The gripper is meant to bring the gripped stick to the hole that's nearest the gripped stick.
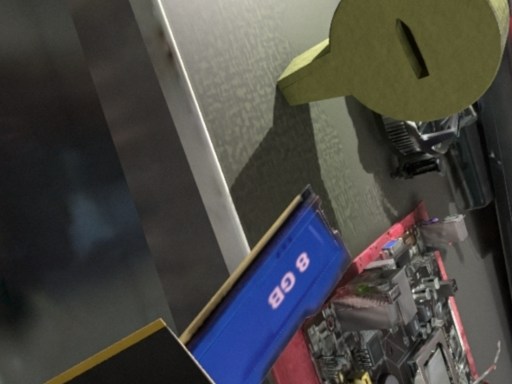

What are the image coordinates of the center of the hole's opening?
(410, 48)

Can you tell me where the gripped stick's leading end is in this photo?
(328, 221)

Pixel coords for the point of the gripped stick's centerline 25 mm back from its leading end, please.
(292, 269)

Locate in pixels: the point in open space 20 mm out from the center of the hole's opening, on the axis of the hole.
(402, 67)

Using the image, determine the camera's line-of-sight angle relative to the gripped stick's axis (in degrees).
51

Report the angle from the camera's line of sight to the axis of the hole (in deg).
28

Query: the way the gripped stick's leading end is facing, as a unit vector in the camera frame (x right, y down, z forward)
[0.55, -0.60, 0.57]

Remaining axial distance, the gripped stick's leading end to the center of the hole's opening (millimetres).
137 mm

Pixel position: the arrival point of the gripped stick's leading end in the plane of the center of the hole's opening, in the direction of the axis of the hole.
(410, 48)

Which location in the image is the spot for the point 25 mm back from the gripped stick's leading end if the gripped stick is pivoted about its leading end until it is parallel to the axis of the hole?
(305, 270)

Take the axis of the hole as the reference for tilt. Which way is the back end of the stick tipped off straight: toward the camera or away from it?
The back end is tipped away from the camera.

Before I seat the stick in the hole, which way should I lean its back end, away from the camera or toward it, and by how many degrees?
Toward the camera, by 7 degrees.

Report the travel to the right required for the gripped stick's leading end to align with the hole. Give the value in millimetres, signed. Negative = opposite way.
0

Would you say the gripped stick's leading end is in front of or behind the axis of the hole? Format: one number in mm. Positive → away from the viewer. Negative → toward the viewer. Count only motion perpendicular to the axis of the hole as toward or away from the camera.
0
